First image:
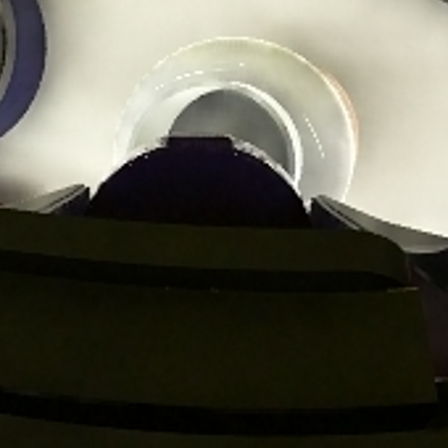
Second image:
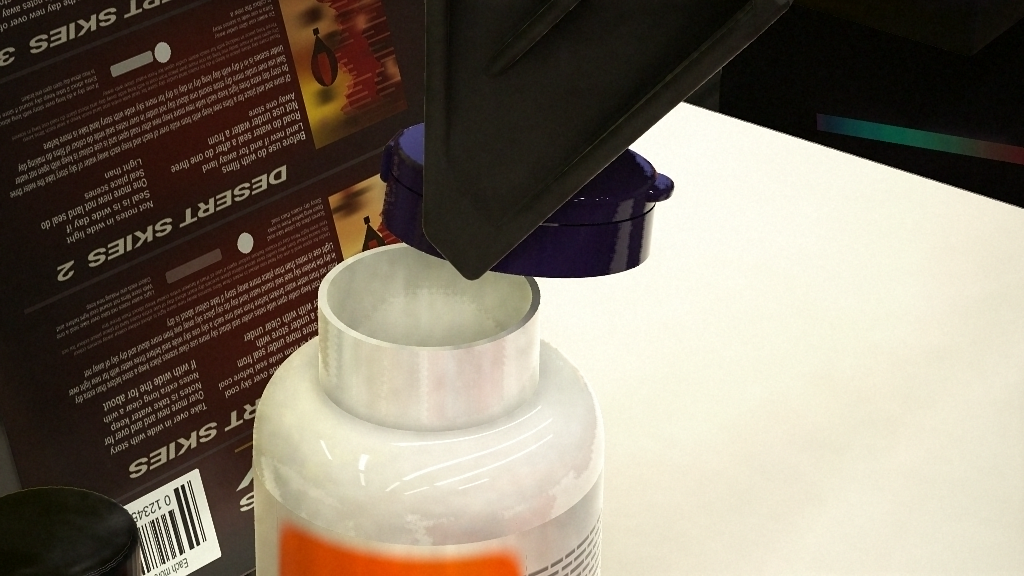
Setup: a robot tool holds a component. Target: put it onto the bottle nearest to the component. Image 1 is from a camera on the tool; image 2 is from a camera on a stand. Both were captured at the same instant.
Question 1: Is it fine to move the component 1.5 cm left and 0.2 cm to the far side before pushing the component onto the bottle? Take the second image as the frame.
Not yet. Swing the component's rear end 7° left and 11° to the near side, pivoting on its leading end. Then make that move, and slide it straight on.
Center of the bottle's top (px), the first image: (209, 163)
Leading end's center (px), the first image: (196, 238)
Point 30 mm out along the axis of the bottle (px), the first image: (177, 176)
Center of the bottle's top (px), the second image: (429, 294)
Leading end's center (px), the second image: (516, 233)
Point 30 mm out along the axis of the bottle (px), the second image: (429, 143)
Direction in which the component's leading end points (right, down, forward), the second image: [-0.13, 0.94, 0.32]
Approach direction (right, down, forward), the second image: [-0.02, 0.87, 0.49]
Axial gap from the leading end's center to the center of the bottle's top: 1.4 cm
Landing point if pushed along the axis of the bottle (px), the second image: (514, 302)
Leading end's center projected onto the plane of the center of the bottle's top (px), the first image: (210, 228)

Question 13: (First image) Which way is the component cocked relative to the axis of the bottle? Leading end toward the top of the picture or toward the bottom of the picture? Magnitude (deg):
Up, 5°

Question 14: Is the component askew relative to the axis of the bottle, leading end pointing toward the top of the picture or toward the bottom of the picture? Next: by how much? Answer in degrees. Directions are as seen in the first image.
Up, 5°
